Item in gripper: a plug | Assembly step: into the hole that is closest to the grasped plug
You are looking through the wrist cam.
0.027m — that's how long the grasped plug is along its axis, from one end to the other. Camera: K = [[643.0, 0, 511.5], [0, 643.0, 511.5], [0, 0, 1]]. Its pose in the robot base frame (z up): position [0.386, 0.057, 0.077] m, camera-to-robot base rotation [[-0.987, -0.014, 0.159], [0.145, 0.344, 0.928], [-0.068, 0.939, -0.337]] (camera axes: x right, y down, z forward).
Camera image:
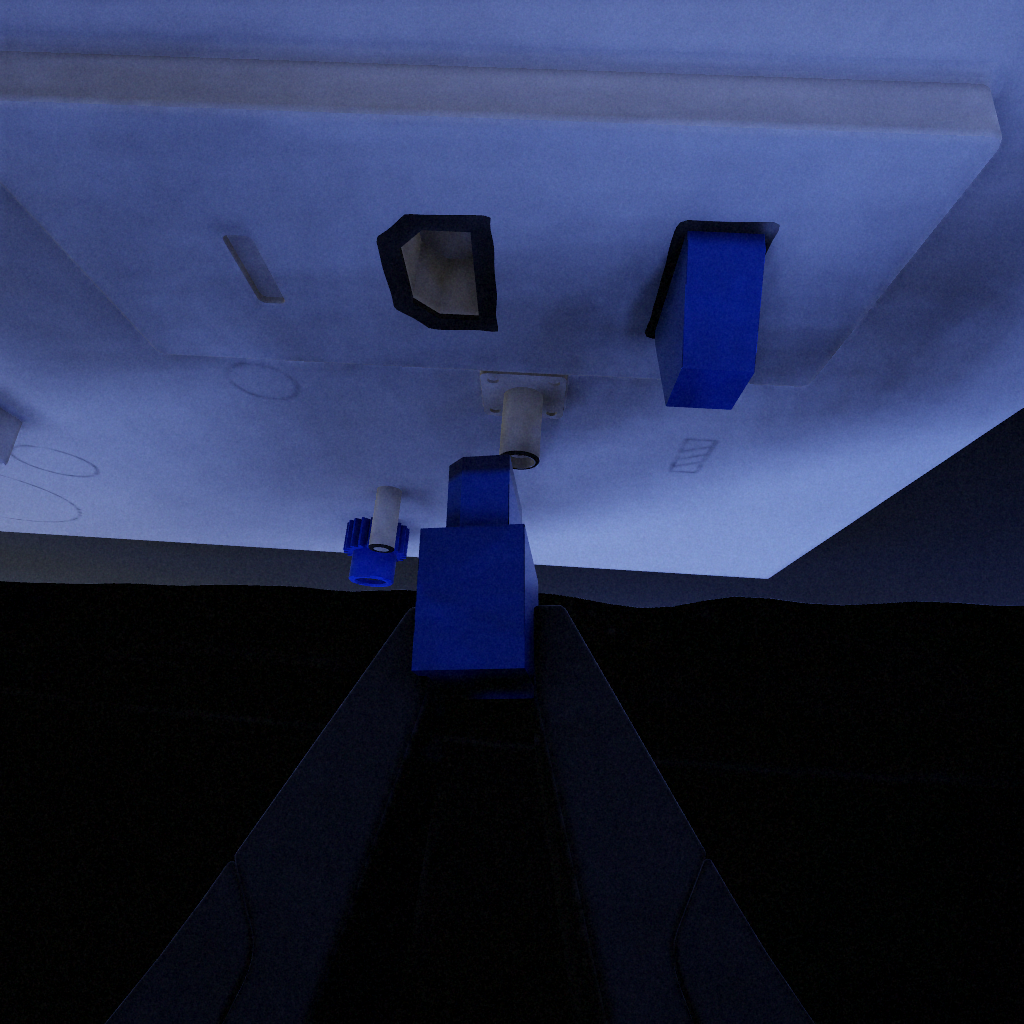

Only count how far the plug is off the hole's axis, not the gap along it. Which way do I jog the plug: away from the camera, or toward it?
toward

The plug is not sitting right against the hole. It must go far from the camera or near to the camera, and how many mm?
Near to the camera, by 4.7 mm.

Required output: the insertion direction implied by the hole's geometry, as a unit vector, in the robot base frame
[0.00, 0.00, -1.00]

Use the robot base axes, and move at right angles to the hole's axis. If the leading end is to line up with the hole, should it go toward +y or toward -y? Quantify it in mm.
7.0 mm -y

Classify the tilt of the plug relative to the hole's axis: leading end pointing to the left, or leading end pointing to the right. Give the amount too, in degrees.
3.2° left

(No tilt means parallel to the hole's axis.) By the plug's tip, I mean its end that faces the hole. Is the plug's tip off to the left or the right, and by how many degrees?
The left, 3.2°

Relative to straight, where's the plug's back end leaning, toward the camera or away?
It's leaning toward the camera.

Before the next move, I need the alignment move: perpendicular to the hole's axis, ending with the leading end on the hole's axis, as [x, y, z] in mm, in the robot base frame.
[7.6, -7.0, 0.0]
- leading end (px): (487, 486)
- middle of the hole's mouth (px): (442, 278)
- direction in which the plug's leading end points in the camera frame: [0.00, -0.91, 0.42]
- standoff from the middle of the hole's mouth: 29.2 mm
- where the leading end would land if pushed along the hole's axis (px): (502, 307)
